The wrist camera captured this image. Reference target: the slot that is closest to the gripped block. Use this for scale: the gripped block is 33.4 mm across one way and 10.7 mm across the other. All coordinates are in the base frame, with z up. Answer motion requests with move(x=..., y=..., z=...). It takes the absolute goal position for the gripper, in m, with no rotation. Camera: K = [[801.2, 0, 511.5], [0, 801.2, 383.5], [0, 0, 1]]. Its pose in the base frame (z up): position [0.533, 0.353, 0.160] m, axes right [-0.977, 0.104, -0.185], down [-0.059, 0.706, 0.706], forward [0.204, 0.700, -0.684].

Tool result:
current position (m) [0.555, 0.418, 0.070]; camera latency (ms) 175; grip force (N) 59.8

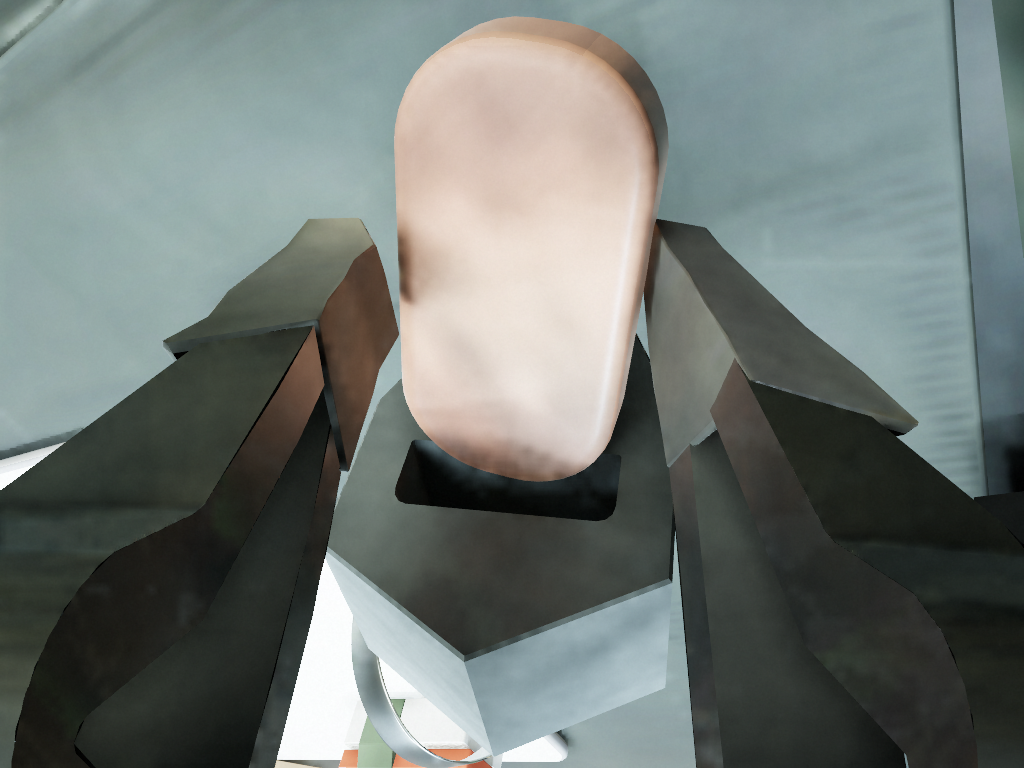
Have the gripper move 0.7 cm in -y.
move(x=0.555, y=0.411, z=0.070)
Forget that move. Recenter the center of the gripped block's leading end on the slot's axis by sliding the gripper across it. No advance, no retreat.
move(x=0.555, y=0.418, z=0.073)
